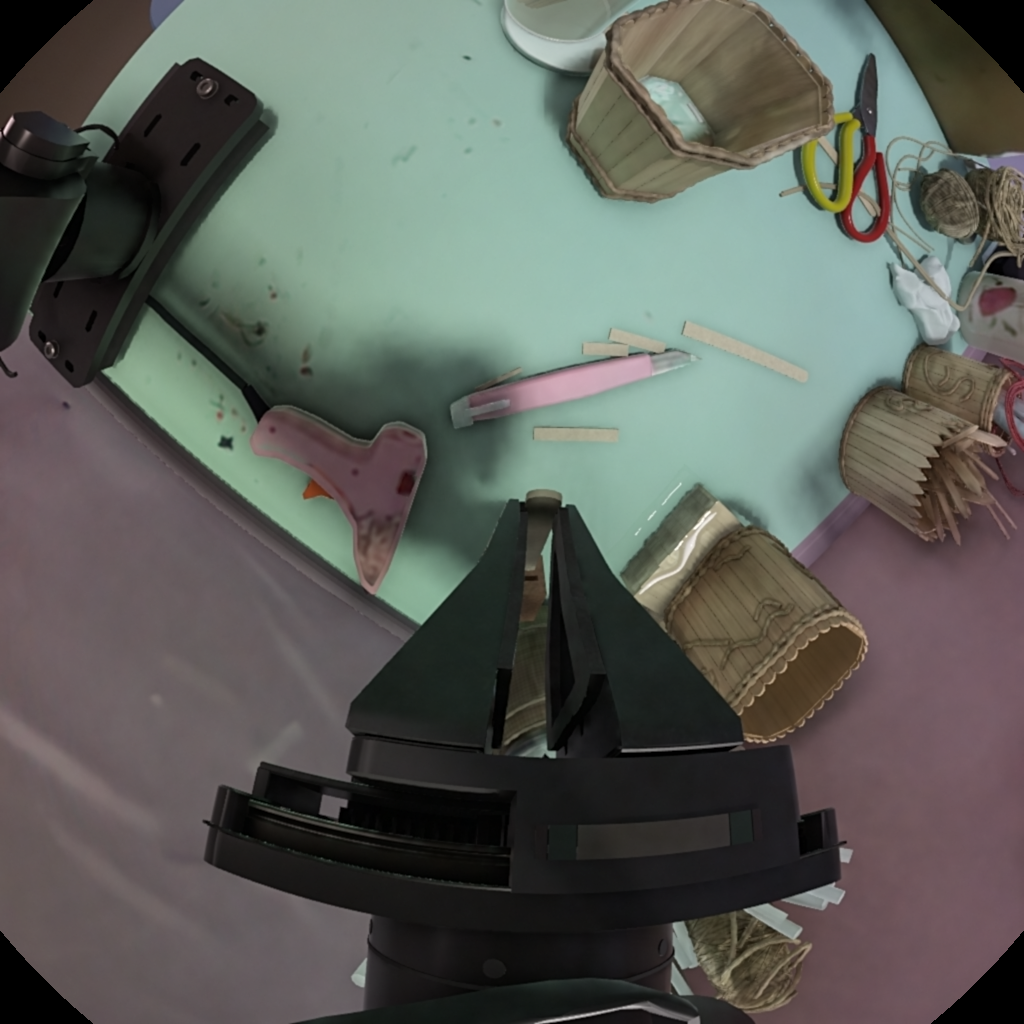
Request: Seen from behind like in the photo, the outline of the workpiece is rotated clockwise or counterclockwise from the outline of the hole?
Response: clockwise
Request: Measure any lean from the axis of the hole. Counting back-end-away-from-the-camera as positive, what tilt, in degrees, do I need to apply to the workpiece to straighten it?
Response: 15.5 degrees
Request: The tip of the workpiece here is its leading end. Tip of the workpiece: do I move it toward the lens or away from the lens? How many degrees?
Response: Toward the lens, 15.5°
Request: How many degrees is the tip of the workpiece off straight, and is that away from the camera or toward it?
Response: 15.5°, away from the camera
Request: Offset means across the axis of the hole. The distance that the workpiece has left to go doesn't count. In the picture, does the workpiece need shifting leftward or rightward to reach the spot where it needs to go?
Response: It needs shifting rightward.
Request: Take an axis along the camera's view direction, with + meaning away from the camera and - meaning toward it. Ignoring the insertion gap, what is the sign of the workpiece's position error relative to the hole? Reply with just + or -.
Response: -
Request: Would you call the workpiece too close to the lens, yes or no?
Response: Yes
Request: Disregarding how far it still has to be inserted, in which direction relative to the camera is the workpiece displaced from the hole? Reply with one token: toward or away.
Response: toward
